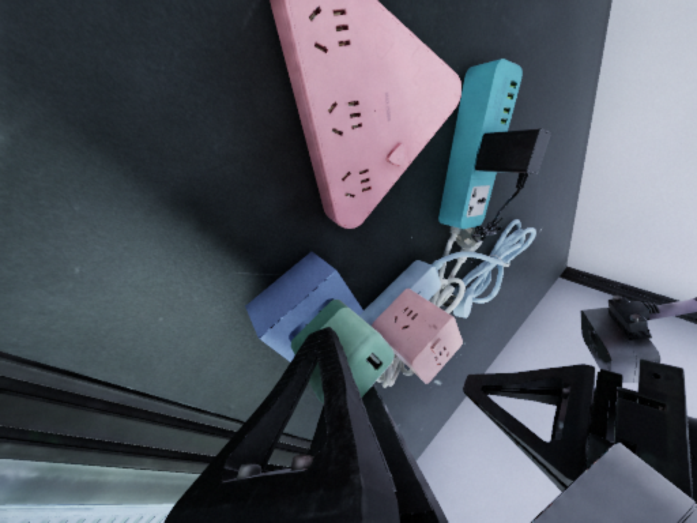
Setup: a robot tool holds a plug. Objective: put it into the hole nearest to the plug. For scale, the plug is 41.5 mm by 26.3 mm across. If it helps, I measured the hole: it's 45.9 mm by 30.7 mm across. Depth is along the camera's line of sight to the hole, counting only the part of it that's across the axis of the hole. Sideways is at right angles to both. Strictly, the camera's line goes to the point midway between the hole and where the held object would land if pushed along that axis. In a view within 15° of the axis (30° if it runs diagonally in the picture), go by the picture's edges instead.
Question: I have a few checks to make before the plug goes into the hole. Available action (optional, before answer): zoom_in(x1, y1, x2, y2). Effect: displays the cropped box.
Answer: zoom_in(220, 250, 430, 460)
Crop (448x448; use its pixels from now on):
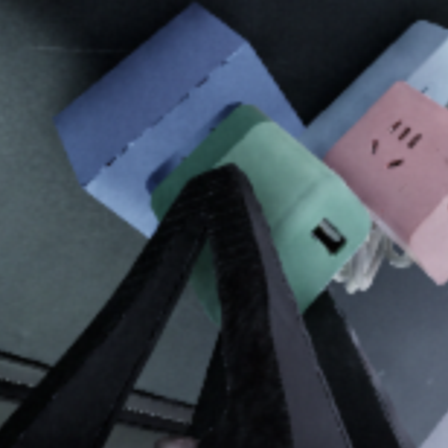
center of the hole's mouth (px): (210, 161)
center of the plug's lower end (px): (200, 146)
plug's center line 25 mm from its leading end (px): (233, 186)
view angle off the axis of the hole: 45°
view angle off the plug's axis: 37°
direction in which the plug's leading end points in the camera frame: [-0.50, -0.26, 0.83]
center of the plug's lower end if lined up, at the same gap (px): (228, 184)
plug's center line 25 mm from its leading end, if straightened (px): (237, 192)
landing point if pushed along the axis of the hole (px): (182, 123)
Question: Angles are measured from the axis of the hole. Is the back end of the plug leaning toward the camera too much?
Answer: Yes
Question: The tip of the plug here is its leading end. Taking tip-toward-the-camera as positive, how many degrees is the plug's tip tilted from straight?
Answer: -7 degrees
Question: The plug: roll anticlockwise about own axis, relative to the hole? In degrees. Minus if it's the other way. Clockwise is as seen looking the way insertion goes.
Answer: 3
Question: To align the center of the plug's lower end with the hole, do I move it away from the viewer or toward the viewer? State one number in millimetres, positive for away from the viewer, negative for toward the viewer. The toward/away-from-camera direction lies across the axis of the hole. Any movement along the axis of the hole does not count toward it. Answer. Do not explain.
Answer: 22.8
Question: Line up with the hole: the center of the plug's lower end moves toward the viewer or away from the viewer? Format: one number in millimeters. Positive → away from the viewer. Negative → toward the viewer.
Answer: 22.8
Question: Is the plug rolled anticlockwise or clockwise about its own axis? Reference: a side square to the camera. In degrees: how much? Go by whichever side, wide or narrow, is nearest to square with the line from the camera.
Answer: anticlockwise, 5°
